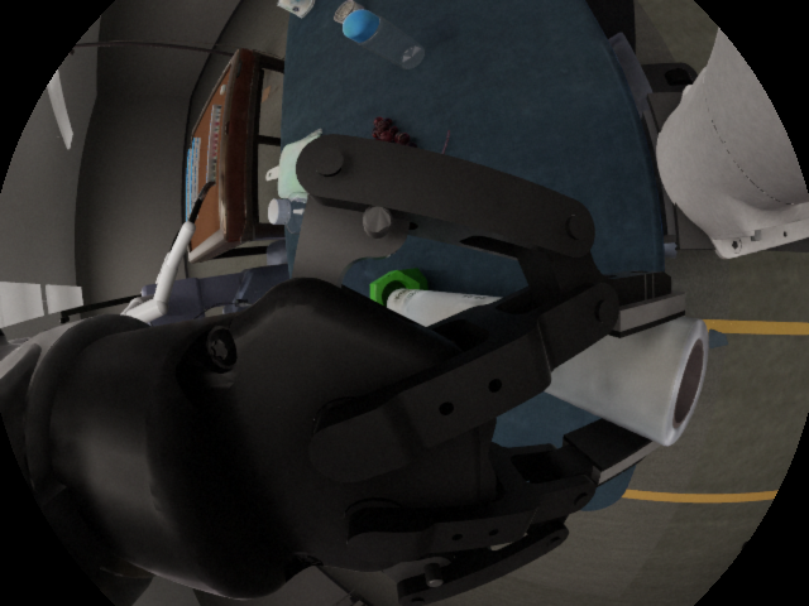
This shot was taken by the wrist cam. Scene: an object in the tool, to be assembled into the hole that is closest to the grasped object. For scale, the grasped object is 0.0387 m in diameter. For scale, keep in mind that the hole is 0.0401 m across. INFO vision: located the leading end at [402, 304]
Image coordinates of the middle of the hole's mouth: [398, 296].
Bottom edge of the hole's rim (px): [395, 313]
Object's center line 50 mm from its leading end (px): [415, 308]
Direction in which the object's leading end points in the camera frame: [-0.28, -0.07, 0.96]

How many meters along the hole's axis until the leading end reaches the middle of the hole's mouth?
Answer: Unclear from this far: about 0.0000 to 0.0210 m. A closer look would help.
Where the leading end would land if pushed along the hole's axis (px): [402, 304]
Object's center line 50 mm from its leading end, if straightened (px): [416, 308]
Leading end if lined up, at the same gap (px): [398, 296]

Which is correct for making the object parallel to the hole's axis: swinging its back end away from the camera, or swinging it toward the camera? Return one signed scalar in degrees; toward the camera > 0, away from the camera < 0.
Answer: -1

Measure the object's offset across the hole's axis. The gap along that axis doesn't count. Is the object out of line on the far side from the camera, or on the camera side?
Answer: On the far side from the camera, 6.7 mm.

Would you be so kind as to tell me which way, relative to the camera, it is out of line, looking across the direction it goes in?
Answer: Away from the camera

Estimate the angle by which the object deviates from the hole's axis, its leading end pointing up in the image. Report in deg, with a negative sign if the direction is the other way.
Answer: 1

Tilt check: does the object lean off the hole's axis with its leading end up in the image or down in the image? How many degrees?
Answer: Up, 1°
